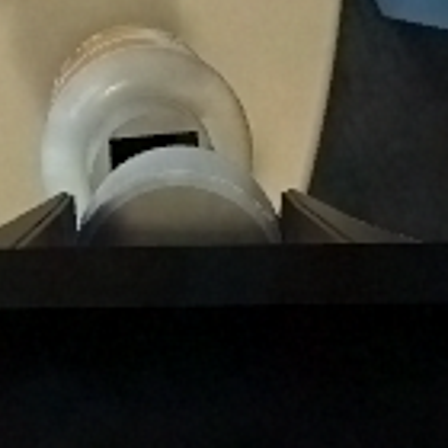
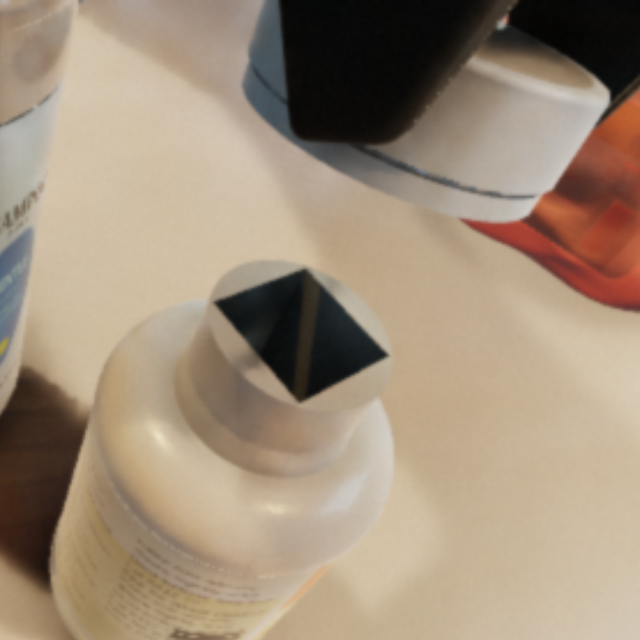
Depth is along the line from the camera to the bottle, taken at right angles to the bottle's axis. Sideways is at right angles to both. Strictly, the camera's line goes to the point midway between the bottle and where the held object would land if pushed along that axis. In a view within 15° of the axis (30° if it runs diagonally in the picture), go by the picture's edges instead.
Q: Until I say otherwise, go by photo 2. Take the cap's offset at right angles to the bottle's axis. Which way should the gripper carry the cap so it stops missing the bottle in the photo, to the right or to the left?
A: It should carry it to the right.

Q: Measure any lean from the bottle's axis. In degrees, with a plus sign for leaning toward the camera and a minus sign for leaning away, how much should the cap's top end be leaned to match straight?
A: +10°

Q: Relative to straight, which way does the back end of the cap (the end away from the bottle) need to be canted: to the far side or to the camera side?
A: Camera side

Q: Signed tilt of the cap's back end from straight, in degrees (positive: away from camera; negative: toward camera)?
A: +10°
